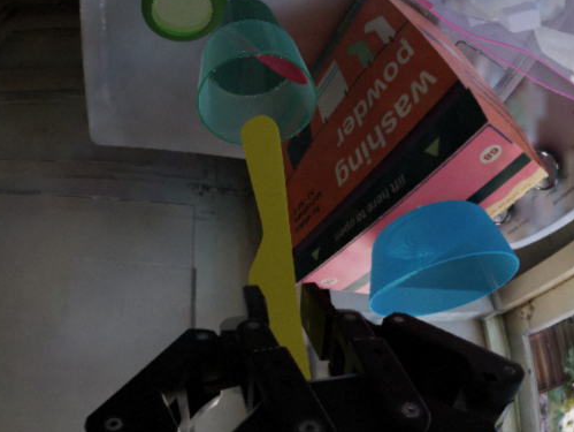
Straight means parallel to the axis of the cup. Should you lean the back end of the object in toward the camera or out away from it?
toward

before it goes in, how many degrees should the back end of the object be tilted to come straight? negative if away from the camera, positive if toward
+4°
